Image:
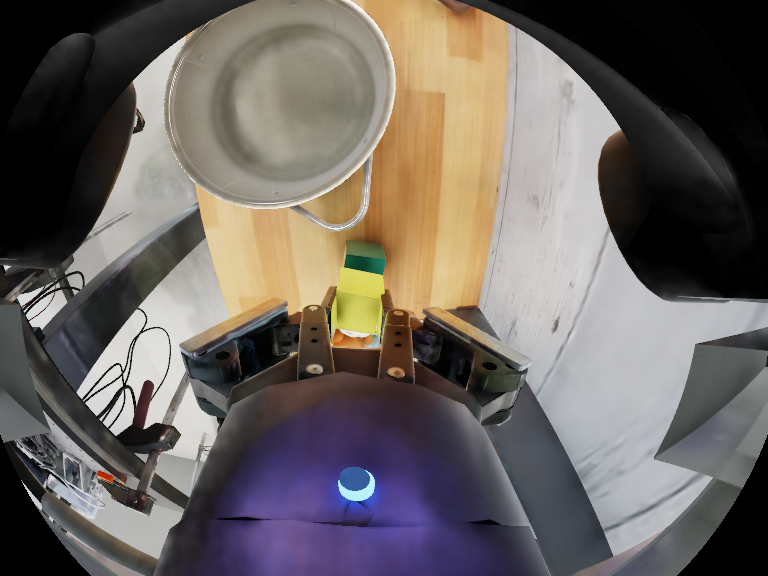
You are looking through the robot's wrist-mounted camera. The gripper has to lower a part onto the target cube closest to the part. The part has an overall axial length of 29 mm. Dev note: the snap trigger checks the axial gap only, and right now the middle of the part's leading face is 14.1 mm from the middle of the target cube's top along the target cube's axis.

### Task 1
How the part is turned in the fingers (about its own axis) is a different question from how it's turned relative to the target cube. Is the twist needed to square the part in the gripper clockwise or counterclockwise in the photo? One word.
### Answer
counterclockwise

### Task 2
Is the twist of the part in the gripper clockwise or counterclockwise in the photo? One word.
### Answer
clockwise

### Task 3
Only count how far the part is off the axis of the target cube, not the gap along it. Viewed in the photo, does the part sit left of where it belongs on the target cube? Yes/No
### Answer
Yes

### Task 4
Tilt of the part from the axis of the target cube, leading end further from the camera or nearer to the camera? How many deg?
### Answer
1° nearer

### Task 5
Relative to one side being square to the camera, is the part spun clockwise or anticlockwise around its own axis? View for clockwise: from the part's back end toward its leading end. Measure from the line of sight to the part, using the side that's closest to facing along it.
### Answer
Clockwise

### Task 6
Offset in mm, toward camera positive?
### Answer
-2.5 mm

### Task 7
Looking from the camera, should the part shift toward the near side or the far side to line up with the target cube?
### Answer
Near side

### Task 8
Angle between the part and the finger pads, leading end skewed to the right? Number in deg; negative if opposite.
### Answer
1

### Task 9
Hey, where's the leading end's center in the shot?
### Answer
(357, 288)

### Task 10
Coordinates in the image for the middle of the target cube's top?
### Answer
(362, 275)

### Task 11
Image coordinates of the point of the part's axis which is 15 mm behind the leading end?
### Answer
(357, 300)

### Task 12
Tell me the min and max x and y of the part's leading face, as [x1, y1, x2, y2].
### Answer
[333, 266, 383, 308]

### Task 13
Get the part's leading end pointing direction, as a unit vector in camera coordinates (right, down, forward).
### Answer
[-0.05, -0.54, 0.84]

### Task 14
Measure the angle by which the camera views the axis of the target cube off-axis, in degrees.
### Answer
29

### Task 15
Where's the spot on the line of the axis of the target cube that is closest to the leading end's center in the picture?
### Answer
(363, 284)

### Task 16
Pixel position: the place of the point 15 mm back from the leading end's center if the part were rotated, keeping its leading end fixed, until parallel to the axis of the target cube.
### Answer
(358, 300)

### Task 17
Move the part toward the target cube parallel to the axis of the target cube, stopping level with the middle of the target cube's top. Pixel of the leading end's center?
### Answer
(357, 278)
